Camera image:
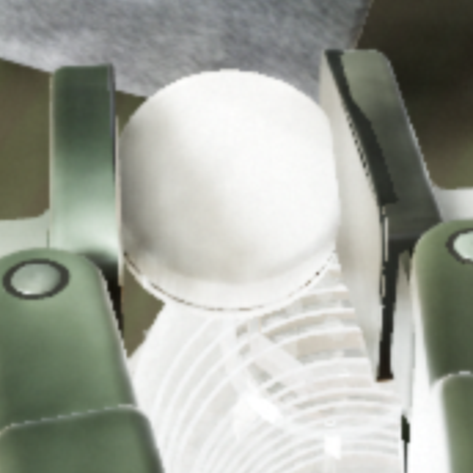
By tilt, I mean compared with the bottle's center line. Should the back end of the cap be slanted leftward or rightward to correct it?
It should be slanted leftward.
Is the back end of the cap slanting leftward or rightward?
It slants rightward.
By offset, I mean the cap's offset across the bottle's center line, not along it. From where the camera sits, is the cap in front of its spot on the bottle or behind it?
behind
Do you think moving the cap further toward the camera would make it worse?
No
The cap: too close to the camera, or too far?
Too far
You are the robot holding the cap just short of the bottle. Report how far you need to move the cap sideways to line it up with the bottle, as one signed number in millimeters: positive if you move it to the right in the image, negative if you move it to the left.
+11 mm
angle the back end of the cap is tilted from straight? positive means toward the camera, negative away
+4°
